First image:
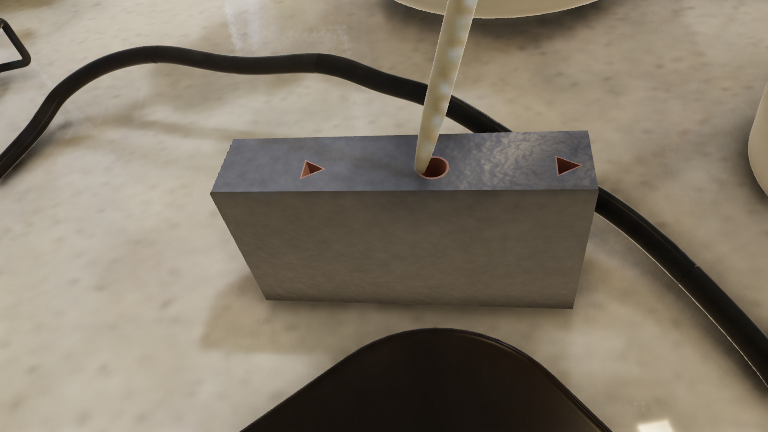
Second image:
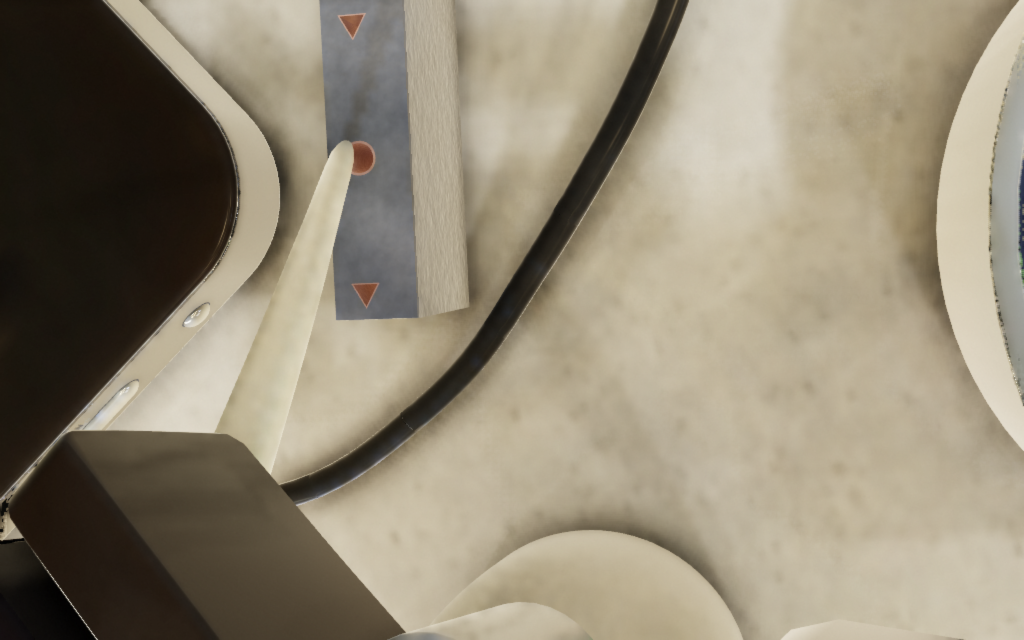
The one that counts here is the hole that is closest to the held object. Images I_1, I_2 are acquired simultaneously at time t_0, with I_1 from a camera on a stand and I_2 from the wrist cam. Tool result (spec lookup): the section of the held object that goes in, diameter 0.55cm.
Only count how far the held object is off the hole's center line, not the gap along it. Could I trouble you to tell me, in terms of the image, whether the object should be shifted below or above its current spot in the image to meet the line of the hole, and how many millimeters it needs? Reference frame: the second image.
Below, 2.2 mm
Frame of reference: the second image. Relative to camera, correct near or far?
Near
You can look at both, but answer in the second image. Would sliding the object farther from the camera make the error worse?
Yes
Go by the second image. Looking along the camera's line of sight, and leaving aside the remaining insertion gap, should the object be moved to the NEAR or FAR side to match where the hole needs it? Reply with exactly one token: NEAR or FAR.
NEAR
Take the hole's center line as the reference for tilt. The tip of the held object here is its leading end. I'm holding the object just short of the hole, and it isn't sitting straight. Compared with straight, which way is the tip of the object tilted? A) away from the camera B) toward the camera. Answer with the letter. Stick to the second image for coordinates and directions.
A
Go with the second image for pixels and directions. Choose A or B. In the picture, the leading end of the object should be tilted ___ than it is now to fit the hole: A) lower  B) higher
A
